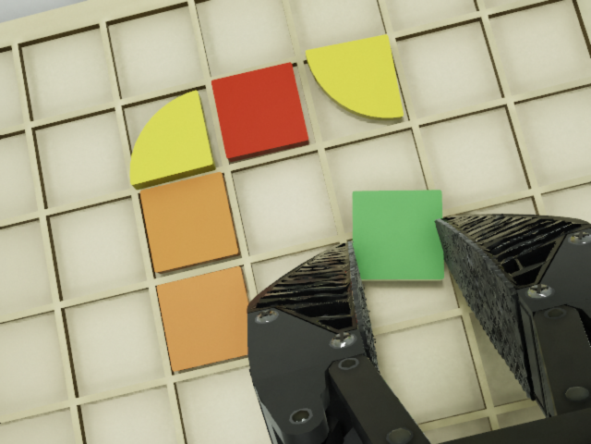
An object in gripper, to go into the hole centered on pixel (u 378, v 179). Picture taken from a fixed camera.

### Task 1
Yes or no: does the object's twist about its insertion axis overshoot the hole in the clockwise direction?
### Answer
Yes
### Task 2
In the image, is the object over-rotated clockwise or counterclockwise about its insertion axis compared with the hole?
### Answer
clockwise
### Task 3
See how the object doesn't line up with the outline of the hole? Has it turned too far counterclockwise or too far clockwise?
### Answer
clockwise
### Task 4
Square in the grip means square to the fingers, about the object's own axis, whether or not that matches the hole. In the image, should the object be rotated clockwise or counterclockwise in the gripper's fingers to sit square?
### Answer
counterclockwise
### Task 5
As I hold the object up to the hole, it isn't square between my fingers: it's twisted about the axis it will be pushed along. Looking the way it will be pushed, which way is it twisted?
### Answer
Clockwise
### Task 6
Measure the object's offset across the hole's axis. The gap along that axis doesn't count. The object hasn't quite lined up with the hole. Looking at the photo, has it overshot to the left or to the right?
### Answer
It has overshot to the right.
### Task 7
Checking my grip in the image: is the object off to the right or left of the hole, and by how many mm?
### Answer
Right, 5.0 mm
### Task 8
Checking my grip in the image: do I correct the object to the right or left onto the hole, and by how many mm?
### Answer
Left, 5.0 mm
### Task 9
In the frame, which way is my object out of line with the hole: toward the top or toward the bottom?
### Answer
bottom
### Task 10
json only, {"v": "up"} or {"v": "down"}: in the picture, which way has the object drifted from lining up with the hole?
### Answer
{"v": "down"}
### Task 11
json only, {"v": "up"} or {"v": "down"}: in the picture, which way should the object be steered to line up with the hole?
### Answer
{"v": "up"}
